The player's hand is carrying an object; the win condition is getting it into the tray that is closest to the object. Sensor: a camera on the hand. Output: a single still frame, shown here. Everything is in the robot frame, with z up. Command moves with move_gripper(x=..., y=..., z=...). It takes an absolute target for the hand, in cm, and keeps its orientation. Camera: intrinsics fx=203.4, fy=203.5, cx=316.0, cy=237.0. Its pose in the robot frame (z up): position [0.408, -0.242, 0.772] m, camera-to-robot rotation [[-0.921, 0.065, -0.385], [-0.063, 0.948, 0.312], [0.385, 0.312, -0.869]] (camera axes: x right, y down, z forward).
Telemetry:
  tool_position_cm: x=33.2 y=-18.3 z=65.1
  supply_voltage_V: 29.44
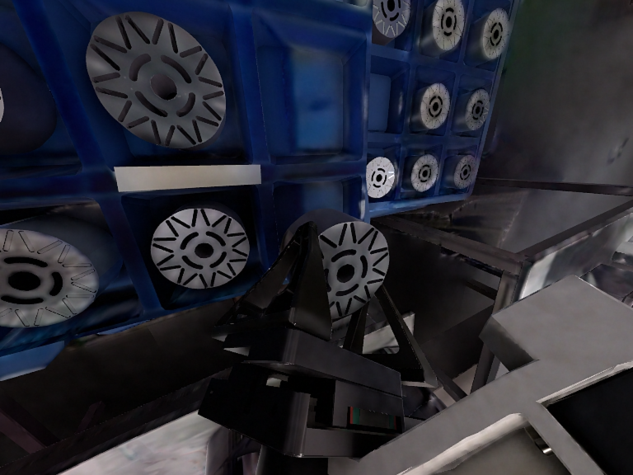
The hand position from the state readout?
x=33.2 y=-18.3 z=65.1
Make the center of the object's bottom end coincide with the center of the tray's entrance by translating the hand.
move_gripper(x=31.0, y=-18.8, z=60.2)
